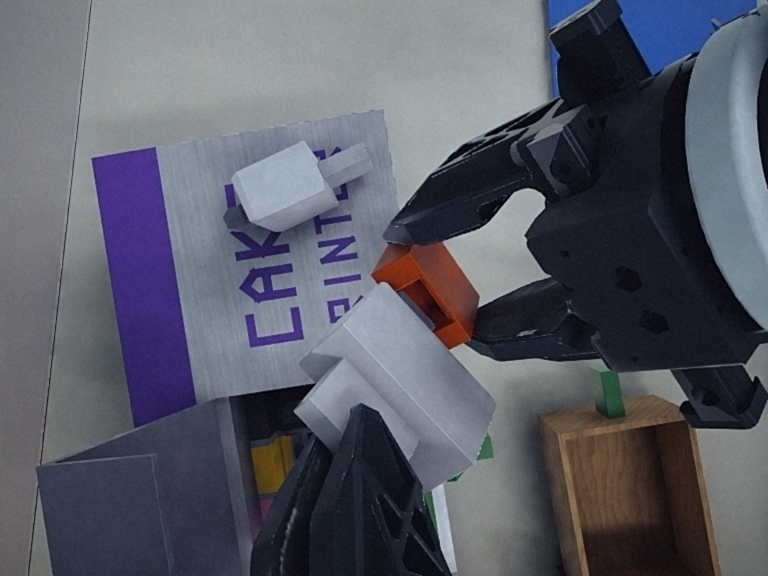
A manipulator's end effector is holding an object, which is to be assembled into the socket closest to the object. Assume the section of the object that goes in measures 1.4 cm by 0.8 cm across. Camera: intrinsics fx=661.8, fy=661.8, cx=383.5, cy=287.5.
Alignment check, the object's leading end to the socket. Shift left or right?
Right
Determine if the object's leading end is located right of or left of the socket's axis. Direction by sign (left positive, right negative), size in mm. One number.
1.8
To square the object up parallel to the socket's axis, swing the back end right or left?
Right
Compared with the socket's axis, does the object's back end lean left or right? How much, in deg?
8° left
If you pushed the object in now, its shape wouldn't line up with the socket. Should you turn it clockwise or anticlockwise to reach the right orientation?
Turn it clockwise.
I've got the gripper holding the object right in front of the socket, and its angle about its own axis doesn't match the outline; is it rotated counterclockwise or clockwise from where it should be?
It's rotated 11° counterclockwise from where it should be.
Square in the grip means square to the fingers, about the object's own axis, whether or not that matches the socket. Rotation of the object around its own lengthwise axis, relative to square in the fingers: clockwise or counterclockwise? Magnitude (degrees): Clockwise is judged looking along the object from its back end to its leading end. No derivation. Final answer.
6° counterclockwise
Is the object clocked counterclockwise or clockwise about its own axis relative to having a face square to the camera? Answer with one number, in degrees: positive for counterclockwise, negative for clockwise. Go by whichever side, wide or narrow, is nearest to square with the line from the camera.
-12
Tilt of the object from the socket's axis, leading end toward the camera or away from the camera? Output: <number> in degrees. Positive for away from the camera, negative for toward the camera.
1
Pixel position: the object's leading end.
x=412, y=311
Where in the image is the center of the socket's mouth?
x=421, y=306
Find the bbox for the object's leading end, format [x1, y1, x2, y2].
[390, 289, 435, 333]
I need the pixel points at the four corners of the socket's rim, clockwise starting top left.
x=391, y=293, x=419, y=277, x=451, y=320, x=422, y=335
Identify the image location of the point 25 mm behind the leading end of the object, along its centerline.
x=381, y=352
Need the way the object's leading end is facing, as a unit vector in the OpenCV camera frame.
[0.35, -0.38, 0.85]
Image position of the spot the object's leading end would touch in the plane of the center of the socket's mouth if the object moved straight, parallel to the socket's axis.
x=415, y=305
